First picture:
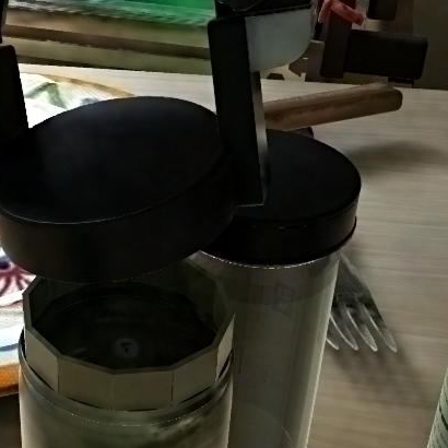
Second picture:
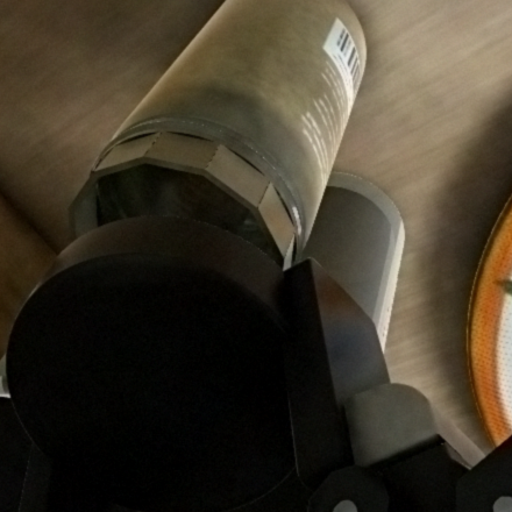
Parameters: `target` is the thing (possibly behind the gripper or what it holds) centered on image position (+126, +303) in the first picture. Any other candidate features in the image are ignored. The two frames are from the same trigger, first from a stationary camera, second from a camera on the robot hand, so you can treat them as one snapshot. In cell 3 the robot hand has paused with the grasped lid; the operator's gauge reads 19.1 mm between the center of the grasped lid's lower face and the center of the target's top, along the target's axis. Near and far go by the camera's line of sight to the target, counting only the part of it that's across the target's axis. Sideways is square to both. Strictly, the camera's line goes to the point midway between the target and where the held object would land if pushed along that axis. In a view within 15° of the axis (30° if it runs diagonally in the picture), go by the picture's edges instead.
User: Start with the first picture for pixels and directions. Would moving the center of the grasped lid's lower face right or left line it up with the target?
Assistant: Right

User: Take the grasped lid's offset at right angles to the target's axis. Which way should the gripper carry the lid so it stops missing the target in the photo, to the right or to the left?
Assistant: It should carry it to the right.

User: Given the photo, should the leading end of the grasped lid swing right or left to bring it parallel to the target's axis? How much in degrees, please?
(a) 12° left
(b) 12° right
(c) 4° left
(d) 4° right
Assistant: a

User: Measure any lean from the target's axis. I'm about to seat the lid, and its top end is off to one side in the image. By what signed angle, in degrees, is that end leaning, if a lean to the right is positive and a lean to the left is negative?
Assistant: -12°

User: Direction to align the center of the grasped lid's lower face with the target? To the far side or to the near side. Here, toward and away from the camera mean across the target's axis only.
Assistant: Near side

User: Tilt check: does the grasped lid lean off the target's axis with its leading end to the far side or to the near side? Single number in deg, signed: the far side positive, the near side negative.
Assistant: 1

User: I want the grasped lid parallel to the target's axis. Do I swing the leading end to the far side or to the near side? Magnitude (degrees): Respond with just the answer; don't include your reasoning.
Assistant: Near side, 1°
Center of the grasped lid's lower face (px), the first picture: (116, 207)
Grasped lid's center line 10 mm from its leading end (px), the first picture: (106, 167)
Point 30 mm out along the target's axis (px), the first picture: (128, 180)
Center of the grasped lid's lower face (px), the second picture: (173, 346)
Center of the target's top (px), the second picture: (172, 256)
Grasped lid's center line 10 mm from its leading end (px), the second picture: (159, 383)
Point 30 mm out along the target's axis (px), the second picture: (107, 370)
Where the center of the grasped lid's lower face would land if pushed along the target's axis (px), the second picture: (207, 277)
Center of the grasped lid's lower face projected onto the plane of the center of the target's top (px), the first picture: (115, 281)

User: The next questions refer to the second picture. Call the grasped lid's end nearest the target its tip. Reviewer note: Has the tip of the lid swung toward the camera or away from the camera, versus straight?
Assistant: The tip has swung 12° away from the camera.
